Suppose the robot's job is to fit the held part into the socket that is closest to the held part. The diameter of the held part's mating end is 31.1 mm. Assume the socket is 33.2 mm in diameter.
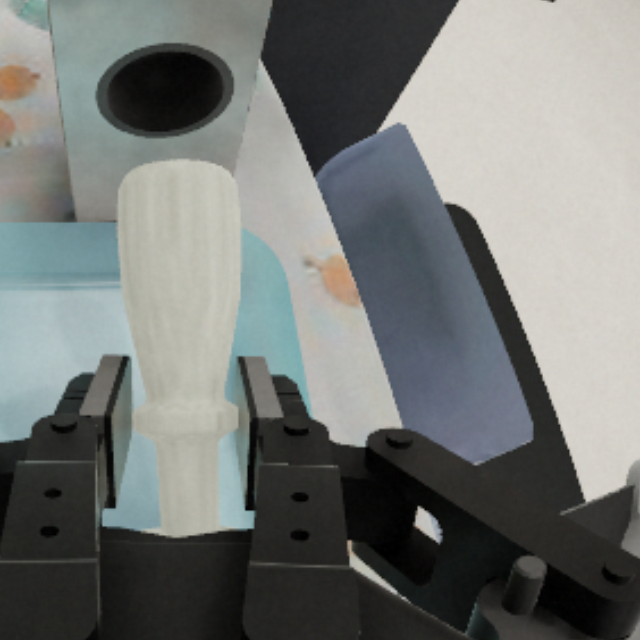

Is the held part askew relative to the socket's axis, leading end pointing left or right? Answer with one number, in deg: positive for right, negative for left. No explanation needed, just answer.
6.2
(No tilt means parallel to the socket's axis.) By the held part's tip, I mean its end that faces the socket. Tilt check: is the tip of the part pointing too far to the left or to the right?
right
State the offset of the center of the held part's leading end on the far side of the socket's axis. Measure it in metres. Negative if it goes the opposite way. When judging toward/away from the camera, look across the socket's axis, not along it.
0.000
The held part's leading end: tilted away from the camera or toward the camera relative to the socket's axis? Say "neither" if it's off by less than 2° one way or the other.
Toward
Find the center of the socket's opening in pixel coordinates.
[165, 94]
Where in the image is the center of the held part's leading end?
[177, 175]
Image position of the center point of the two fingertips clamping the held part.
[182, 402]
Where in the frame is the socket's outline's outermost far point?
[170, 130]
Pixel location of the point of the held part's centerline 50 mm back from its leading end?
[184, 373]
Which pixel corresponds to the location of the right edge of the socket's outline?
[223, 86]
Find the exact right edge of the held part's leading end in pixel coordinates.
[232, 173]
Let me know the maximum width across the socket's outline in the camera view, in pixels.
118 px
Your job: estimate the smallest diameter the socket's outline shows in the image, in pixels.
79 px
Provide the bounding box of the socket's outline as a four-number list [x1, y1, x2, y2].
[106, 51, 223, 131]
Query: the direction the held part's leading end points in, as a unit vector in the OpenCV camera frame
[-0.04, -0.98, 0.18]
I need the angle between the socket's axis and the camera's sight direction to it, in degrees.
47.2°
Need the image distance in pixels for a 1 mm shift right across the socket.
3.6
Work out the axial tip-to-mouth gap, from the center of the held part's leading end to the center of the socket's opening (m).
0.029 m
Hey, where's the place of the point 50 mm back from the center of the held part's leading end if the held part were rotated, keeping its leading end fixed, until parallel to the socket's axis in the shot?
[205, 361]
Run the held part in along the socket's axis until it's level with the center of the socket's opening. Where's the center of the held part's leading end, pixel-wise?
[165, 94]
